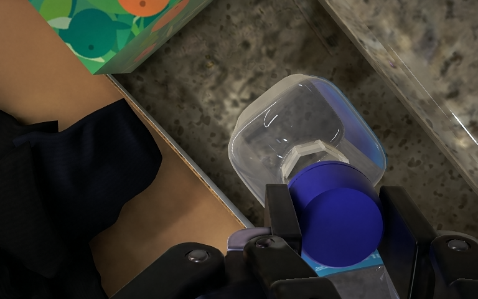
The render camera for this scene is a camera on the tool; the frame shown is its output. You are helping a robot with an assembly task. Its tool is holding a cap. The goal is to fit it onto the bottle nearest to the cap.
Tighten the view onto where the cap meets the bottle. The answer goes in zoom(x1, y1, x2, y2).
zoom(240, 80, 440, 280)
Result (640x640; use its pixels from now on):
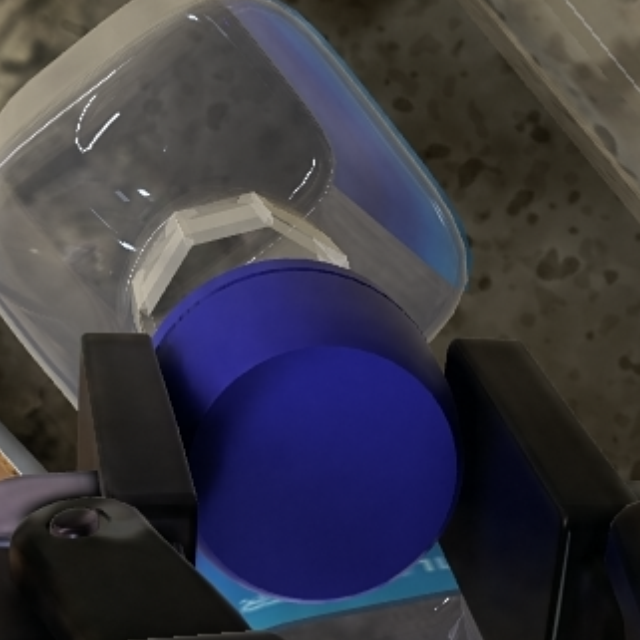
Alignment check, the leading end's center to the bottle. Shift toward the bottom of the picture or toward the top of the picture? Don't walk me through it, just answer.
Up
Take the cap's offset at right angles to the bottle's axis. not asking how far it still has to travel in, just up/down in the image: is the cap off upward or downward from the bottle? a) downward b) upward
a
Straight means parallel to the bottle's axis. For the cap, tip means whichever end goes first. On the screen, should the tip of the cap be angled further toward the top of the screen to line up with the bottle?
No
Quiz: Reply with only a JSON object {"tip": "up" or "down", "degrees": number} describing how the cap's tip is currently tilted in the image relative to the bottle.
{"tip": "up", "degrees": 3}
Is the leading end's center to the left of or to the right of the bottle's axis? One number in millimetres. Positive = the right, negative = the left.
1.4
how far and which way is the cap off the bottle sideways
1.4 mm right
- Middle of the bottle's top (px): (253, 326)
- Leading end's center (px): (283, 401)
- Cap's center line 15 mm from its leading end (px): (309, 451)
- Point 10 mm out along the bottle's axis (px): (263, 346)
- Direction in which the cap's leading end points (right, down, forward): [0.00, -0.22, 0.98]
